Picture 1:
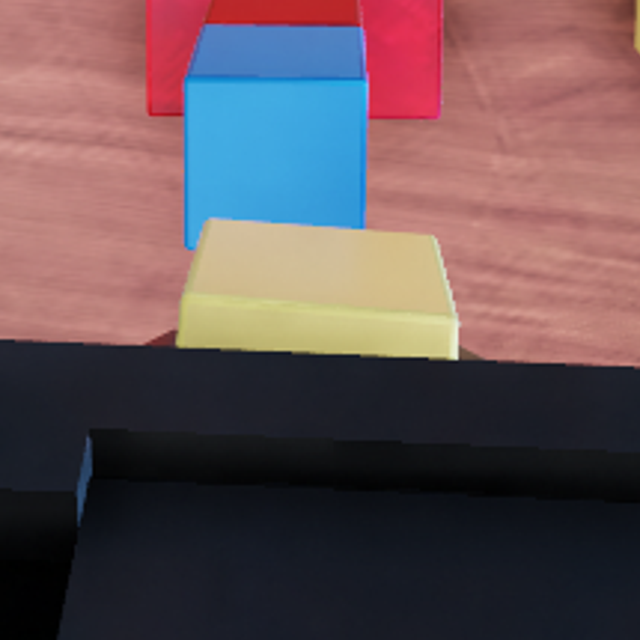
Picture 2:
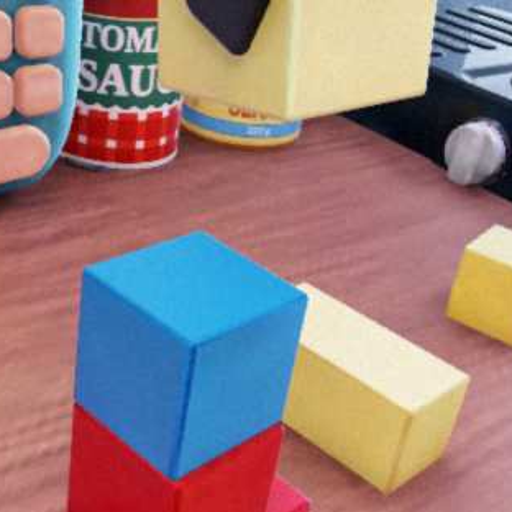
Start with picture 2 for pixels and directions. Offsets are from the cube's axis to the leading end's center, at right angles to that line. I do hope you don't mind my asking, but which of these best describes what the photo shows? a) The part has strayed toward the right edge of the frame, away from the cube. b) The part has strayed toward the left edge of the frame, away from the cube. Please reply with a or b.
a
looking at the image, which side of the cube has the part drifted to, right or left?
right
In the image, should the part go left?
Yes
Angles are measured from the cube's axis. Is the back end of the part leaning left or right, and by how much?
Left, 6.7°
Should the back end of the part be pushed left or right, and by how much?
Right, 6.7°
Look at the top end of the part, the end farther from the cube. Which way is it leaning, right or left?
Left
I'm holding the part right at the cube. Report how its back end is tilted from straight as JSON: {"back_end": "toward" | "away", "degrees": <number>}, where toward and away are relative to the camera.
{"back_end": "away", "degrees": 5.9}
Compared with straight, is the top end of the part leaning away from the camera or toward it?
Away
